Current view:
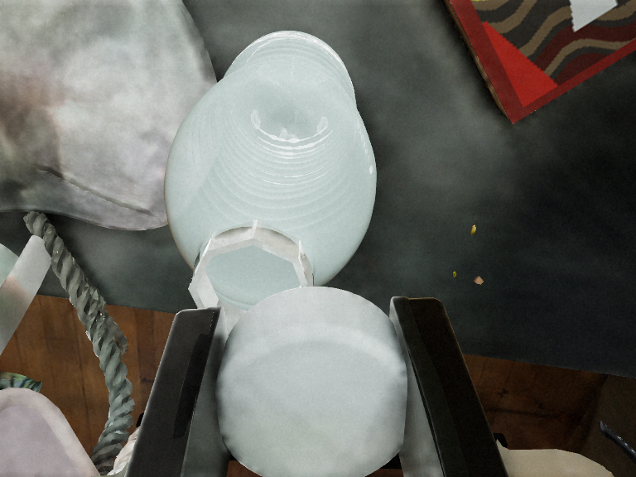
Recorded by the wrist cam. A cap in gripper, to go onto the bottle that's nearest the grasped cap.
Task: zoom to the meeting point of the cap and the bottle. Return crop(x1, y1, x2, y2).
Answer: crop(0, 87, 390, 477)
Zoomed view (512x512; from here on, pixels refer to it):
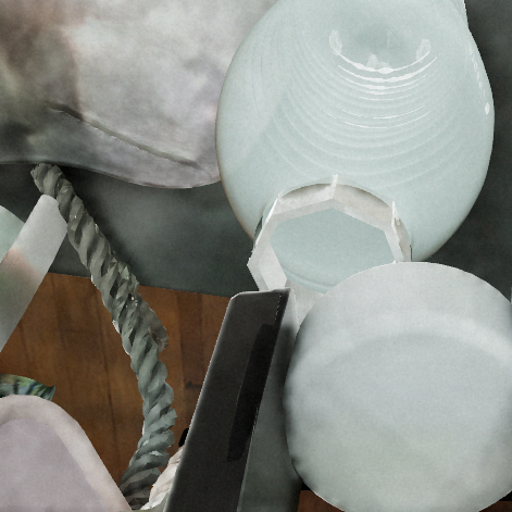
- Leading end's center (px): x=412, y=365
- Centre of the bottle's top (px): x=329, y=271
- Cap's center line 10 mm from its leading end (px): x=414, y=422
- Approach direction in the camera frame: [-0.01, -0.46, 0.89]
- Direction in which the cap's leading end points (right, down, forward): [-0.03, -0.40, 0.92]
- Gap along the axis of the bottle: 22 mm
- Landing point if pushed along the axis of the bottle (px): x=411, y=269
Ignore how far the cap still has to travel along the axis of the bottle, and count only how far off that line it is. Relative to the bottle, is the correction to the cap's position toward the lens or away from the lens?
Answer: Away from the lens
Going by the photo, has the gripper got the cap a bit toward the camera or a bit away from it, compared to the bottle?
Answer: A bit toward the camera, 1 mm.
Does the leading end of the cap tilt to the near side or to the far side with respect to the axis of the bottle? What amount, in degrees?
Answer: Far side, 4°
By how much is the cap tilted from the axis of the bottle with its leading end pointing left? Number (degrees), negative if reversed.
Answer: 0
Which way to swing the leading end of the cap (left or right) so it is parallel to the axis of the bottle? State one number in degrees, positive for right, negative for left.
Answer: 0
